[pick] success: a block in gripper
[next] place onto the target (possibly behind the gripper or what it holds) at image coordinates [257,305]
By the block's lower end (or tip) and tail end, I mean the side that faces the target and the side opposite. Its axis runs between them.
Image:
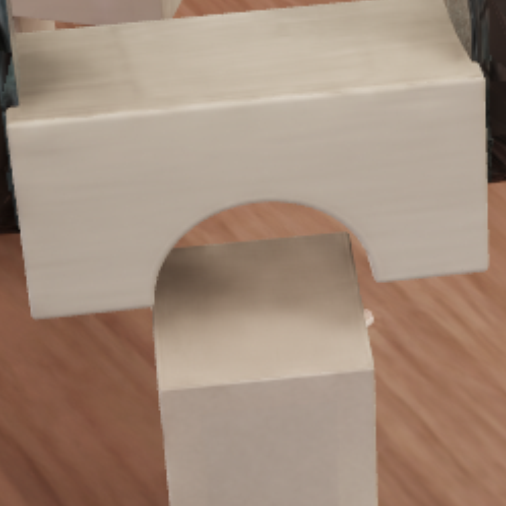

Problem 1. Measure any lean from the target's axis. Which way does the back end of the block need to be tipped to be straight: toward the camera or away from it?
The back end needs to be tipped toward the camera.
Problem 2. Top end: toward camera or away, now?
away
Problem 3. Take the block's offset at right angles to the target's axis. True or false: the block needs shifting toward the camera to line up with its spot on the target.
True
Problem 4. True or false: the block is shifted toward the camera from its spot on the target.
False
